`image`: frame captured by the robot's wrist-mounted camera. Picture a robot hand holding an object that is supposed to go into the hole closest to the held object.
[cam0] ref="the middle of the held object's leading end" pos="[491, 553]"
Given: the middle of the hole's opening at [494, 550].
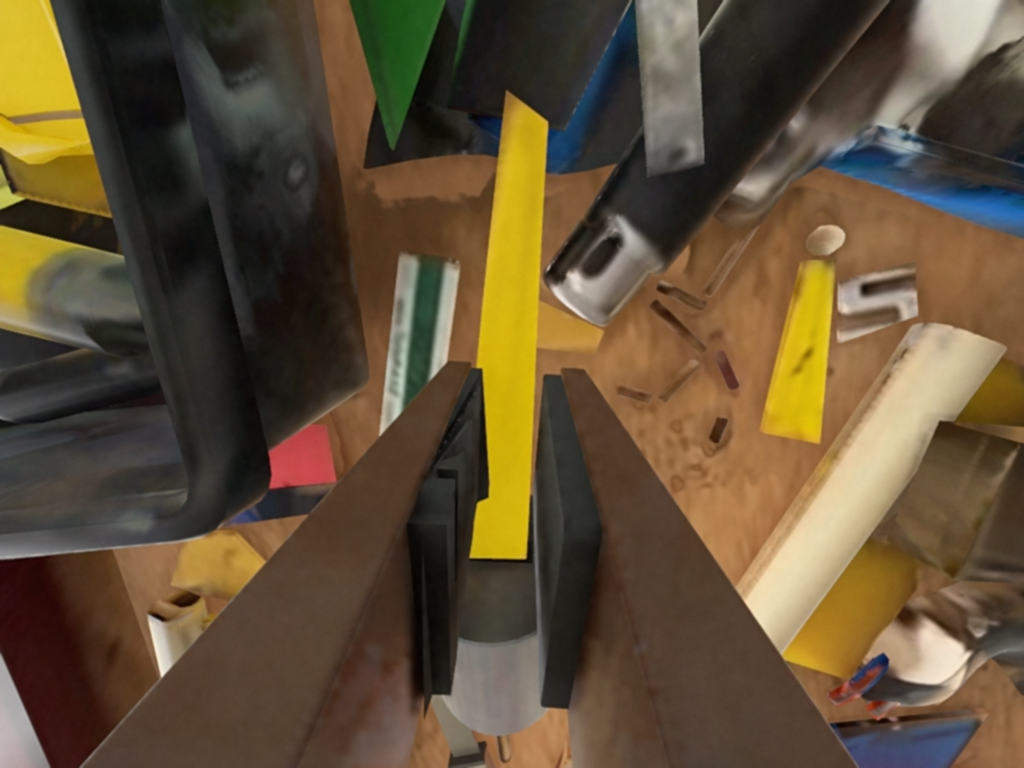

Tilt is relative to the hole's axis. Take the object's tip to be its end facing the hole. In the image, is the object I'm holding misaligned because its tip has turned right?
No

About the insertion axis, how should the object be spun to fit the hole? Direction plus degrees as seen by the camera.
CW 7°

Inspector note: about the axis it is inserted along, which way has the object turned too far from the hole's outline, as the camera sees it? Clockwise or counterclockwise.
counterclockwise

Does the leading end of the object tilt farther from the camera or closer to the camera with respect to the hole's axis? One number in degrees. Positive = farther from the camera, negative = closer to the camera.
-11

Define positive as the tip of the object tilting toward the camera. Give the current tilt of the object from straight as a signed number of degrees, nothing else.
11

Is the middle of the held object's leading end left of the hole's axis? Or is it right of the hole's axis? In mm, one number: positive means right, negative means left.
-0.7

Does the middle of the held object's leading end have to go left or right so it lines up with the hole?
Right

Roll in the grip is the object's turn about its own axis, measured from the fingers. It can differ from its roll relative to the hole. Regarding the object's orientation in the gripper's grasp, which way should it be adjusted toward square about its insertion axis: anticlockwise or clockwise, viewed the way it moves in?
Clockwise

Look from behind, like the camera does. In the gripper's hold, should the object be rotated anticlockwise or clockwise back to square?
It should be rotated clockwise by 6 degrees.

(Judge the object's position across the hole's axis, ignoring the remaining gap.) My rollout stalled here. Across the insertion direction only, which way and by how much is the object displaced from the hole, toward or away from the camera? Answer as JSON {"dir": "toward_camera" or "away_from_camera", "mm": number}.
{"dir": "toward_camera", "mm": 3.8}
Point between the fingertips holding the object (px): [512, 433]
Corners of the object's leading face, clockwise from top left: [458, 549], [524, 550], [526, 558], [457, 557]
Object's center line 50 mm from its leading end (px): [509, 330]
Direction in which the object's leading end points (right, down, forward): [-0.08, 0.95, 0.31]
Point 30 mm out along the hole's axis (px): [488, 453]
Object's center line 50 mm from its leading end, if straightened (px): [477, 347]
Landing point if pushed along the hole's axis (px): [492, 565]
